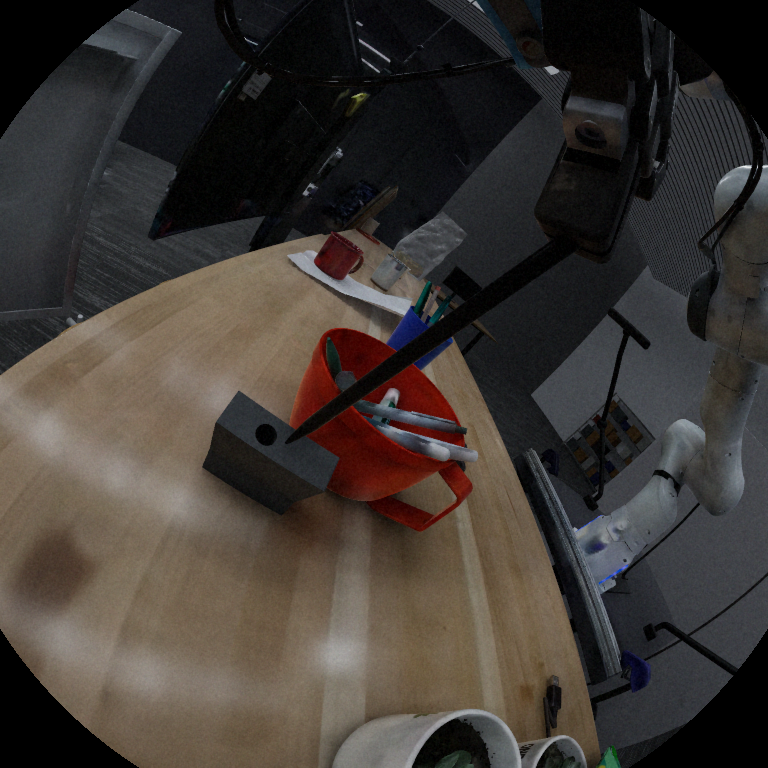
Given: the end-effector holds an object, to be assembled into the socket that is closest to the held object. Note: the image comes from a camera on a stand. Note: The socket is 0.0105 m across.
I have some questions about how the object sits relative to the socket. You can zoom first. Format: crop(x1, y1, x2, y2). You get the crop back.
crop(250, 370, 360, 480)
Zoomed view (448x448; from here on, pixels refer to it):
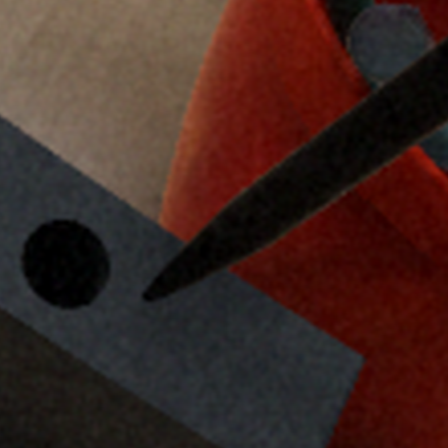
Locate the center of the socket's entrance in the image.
(66, 263)
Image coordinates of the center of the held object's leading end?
(148, 296)
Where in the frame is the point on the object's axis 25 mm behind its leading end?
(273, 206)
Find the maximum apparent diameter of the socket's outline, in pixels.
93
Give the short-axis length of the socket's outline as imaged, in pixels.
84
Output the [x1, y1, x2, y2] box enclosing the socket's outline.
[22, 219, 109, 308]
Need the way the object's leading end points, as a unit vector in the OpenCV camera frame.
[-0.70, 0.48, 0.52]
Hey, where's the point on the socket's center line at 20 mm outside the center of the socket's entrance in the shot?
(110, 206)
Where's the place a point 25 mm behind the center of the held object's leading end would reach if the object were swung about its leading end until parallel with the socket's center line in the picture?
(221, 227)
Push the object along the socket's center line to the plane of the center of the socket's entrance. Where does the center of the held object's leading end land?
(143, 301)
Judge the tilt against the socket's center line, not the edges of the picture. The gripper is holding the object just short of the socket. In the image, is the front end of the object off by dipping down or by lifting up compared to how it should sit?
down
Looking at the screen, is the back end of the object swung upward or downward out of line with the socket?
upward
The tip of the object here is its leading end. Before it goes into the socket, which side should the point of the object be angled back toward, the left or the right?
It should be angled back toward the right.
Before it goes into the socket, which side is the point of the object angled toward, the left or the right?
It's angled toward the left.
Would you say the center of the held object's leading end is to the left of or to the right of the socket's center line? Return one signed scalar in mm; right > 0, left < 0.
9.6
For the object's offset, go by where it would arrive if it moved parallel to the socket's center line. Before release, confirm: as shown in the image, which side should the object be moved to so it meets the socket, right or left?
Left
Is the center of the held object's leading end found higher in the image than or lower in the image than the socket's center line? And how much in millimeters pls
2.3 mm lower
